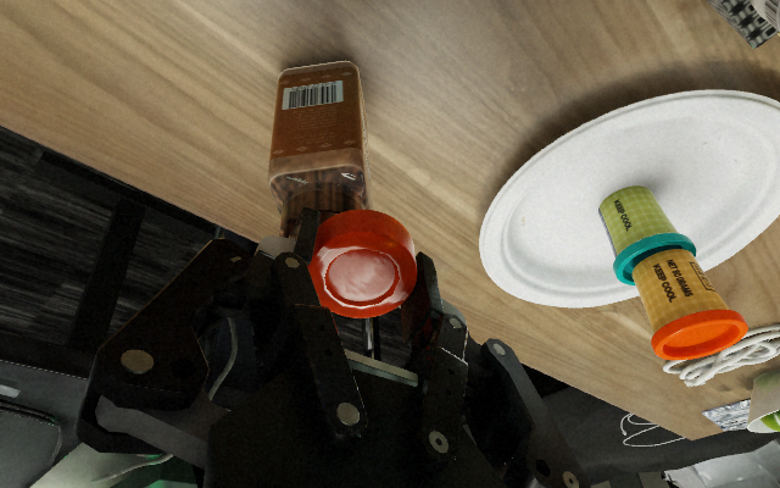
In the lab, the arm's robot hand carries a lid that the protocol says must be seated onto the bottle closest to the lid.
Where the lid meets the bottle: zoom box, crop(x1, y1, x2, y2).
crop(240, 150, 530, 440)
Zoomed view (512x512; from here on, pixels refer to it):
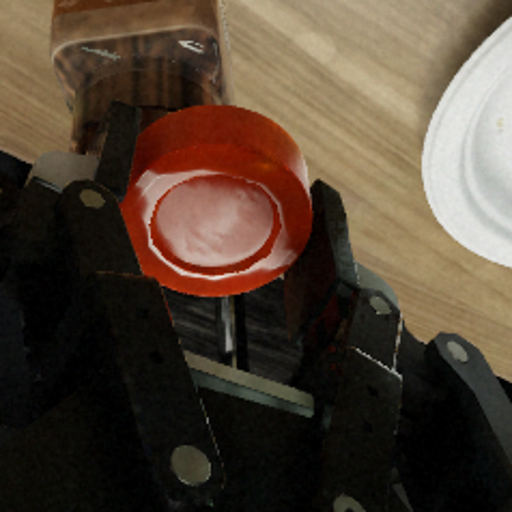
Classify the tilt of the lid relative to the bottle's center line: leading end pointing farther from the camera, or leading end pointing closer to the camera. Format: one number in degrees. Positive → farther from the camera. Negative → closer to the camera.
17
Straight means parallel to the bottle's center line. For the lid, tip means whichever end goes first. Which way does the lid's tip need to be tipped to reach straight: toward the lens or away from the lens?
Toward the lens, by 17°.
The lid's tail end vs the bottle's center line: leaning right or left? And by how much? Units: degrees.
1 degree left
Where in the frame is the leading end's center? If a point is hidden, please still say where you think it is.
(214, 183)
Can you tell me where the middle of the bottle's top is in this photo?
(147, 156)
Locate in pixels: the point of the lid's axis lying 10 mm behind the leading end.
(214, 209)
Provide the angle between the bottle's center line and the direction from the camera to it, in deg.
51
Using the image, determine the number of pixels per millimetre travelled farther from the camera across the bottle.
2.6
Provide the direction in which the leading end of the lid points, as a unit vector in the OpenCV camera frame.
[-0.06, -0.57, 0.82]
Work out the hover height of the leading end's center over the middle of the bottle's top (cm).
0.9
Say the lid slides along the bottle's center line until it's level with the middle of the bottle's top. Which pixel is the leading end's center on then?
(212, 154)
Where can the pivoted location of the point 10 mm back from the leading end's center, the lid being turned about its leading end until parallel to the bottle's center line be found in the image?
(215, 218)
